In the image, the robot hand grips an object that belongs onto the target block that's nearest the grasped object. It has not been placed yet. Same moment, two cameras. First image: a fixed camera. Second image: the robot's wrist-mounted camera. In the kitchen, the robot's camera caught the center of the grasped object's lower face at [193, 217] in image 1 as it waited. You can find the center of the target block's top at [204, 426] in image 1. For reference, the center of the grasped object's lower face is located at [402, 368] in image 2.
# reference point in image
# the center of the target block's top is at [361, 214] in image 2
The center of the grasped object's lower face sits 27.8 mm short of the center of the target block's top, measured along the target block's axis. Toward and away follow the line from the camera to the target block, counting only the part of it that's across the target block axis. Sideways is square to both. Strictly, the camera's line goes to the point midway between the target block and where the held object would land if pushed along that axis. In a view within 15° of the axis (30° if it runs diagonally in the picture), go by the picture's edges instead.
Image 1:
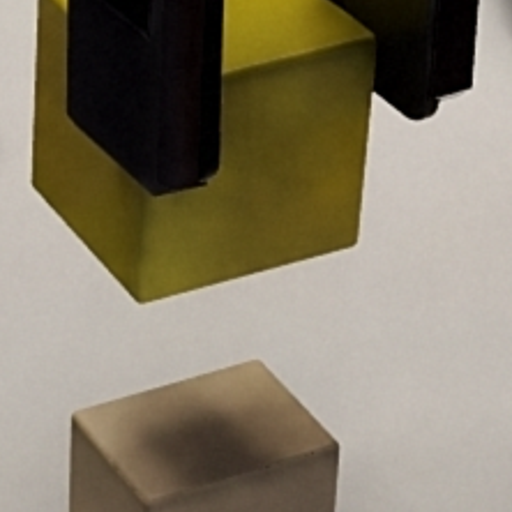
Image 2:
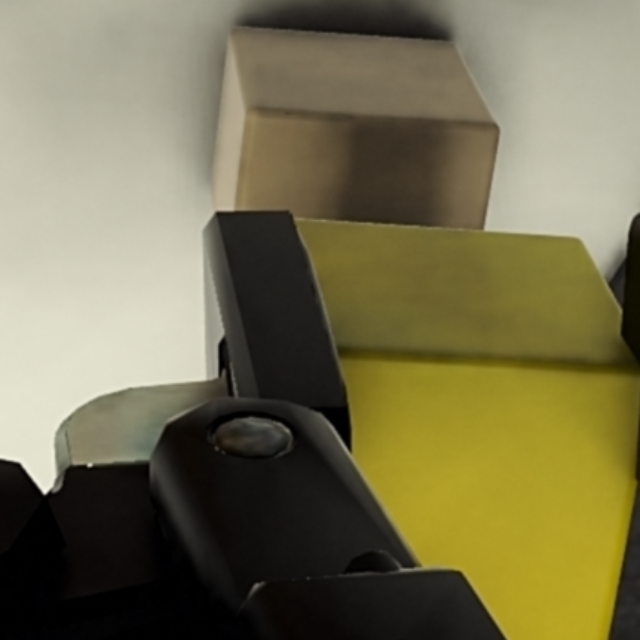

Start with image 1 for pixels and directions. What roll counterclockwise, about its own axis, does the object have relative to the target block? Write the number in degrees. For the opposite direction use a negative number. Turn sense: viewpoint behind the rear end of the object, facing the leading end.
0
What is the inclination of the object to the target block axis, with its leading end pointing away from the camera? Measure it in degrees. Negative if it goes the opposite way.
1
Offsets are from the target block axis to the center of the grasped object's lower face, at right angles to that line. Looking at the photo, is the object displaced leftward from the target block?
Yes
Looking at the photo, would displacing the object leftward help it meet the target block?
No
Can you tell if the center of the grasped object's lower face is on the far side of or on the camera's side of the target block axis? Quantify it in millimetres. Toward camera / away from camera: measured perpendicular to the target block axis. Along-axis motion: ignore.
3.5 mm to the far side
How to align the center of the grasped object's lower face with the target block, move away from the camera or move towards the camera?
Towards
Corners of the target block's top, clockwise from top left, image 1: [66, 409], [259, 354], [345, 443], [147, 502]
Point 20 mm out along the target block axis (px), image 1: [206, 288]
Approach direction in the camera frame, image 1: [-0.01, 0.81, 0.59]
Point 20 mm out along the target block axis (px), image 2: [394, 295]
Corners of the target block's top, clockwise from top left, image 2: [245, 108], [504, 125], [473, 317], [222, 301]
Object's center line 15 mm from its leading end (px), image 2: [432, 443]
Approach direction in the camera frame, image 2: [-0.03, -0.33, 0.94]
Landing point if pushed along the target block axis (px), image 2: [356, 248]
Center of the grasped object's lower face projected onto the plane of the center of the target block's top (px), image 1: [190, 409]
